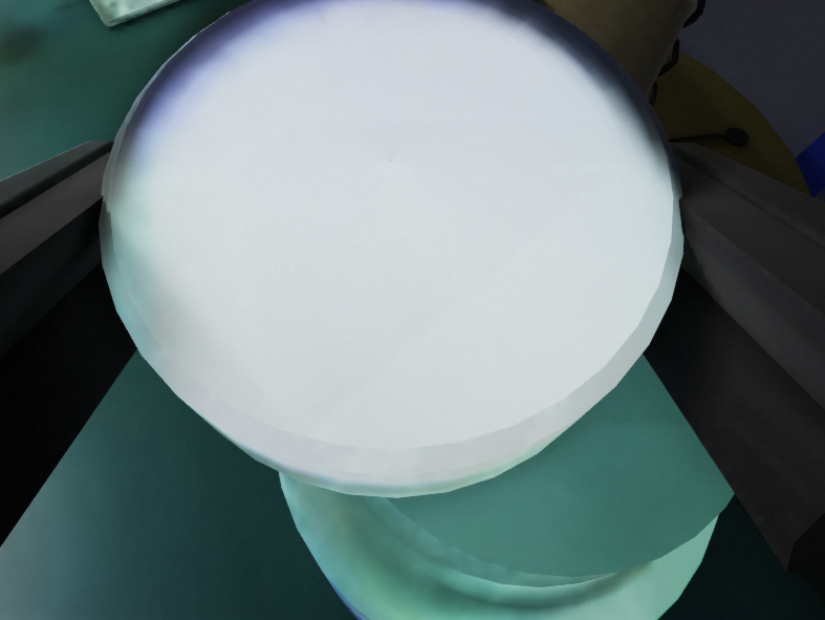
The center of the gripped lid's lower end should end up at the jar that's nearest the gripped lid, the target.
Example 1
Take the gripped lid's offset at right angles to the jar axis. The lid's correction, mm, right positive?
22.4 mm
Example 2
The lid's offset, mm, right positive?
-22.4 mm
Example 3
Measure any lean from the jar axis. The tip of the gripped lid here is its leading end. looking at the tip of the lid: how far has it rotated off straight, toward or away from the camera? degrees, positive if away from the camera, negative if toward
+4°
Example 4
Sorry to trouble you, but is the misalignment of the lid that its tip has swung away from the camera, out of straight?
Yes
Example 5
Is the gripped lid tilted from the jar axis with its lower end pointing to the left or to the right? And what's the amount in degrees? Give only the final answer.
0 degrees
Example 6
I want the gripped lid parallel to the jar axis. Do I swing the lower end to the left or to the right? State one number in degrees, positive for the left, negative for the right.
0
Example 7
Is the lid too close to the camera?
No.
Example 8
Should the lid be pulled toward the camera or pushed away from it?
pulled
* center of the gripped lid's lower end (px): (390, 239)
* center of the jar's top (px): (536, 327)
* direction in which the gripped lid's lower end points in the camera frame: [0.01, 0.48, 0.88]
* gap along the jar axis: 5.0 mm
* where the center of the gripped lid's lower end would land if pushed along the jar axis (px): (389, 257)
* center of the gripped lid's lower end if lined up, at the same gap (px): (544, 312)
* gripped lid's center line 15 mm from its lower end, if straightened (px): (394, 176)
